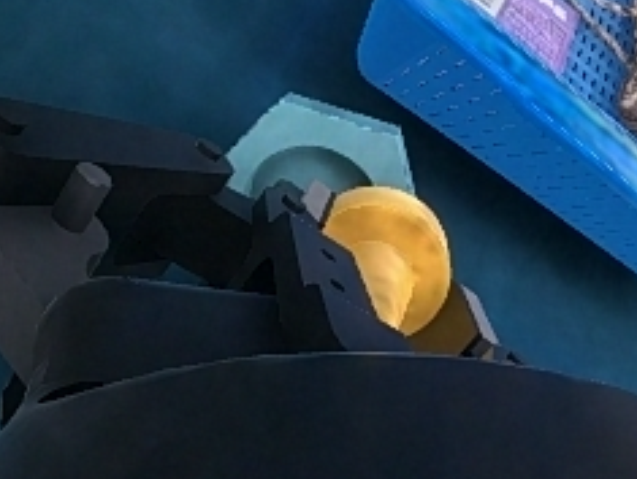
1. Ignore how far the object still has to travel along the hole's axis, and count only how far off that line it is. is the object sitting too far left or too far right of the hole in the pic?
too far right
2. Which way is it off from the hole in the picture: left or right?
Right
